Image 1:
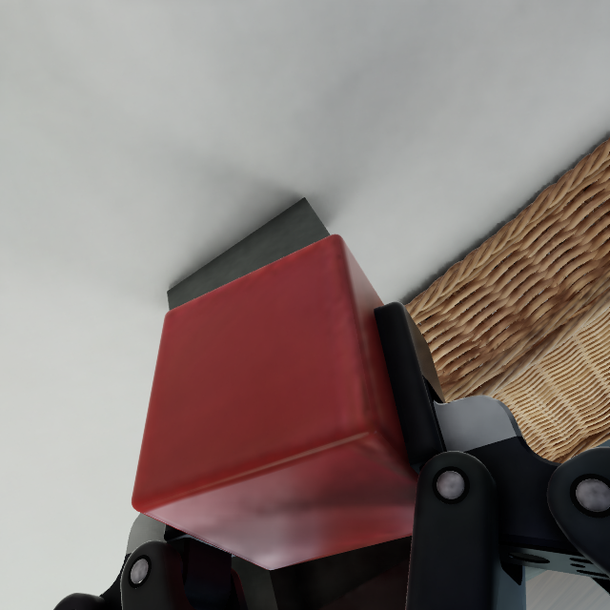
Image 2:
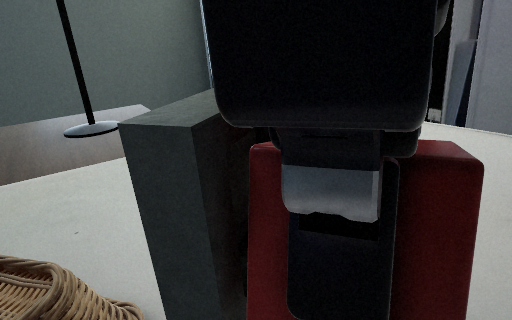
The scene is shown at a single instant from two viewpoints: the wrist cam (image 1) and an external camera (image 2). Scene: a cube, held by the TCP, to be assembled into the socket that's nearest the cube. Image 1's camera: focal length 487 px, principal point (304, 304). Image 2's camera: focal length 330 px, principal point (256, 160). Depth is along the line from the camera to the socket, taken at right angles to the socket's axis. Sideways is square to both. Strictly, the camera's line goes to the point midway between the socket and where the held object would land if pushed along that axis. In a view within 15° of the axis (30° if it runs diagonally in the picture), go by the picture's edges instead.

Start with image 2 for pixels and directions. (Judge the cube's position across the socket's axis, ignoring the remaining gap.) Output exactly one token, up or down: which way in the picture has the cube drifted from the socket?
down
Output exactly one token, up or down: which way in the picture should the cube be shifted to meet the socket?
up
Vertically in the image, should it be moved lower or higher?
Higher
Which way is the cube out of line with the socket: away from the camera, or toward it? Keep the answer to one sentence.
It is out of line toward the camera.
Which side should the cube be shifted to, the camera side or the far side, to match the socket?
The far side, 5.4 mm.
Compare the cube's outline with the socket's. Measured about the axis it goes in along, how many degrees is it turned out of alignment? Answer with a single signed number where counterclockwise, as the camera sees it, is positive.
-15 degrees
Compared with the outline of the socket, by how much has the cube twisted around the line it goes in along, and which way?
Clockwise, 15°.
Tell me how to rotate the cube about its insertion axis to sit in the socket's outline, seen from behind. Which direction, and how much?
Counterclockwise, 15 degrees
